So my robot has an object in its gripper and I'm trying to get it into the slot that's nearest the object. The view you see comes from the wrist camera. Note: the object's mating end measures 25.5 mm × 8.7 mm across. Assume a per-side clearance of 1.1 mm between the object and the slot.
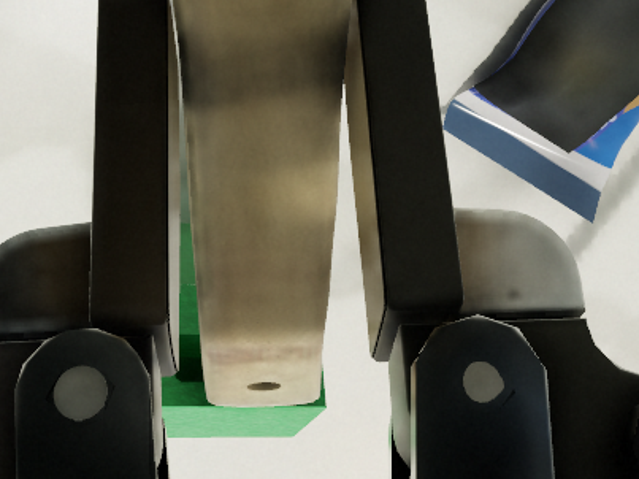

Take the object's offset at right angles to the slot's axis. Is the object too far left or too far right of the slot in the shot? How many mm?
Right, 7.3 mm

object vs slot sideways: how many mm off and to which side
7.3 mm, right

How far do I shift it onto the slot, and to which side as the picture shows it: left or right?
7.3 mm to the left

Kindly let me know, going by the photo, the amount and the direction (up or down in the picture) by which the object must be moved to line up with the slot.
Up, 6.7 mm

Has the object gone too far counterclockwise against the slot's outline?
No

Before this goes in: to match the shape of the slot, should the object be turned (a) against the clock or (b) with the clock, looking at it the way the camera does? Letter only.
a

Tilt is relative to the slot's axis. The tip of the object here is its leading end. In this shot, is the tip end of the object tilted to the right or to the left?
It's tilted to the right.
